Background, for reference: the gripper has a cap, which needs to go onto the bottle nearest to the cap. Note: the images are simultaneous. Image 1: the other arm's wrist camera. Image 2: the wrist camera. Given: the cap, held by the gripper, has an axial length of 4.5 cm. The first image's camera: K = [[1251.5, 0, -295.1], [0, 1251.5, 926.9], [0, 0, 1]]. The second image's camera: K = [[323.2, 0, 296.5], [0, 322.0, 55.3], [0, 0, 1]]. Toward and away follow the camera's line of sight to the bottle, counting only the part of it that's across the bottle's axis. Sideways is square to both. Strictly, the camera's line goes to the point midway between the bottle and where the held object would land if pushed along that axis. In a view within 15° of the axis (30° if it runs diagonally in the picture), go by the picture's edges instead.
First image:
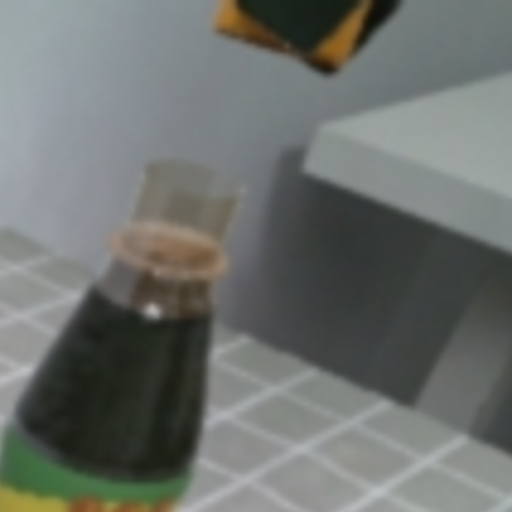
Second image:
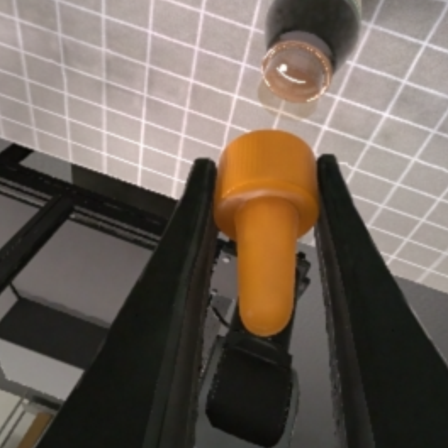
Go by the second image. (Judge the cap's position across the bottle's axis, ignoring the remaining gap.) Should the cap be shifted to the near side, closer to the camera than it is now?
Yes

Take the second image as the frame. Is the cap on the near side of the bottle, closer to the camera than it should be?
No

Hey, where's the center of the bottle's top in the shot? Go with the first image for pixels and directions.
[172, 239]

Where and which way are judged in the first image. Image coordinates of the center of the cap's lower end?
[276, 47]

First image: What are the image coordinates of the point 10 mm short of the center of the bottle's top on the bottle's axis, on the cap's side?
[187, 197]

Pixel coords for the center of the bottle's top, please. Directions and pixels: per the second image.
[294, 77]

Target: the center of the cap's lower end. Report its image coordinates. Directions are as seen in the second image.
[267, 165]

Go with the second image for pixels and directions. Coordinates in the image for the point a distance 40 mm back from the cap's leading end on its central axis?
[266, 306]

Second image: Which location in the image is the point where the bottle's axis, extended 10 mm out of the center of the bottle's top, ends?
[290, 89]

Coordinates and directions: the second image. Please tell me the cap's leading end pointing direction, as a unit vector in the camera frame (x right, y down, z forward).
[-0.07, -0.47, 0.88]

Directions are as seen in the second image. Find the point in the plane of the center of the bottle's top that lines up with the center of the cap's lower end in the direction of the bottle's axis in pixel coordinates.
[292, 91]

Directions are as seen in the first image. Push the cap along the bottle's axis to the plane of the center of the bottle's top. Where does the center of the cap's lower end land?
[200, 249]

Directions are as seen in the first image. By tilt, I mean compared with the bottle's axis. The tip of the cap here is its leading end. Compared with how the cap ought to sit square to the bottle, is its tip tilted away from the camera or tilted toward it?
Toward it

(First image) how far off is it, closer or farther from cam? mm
closer, 2.1 mm
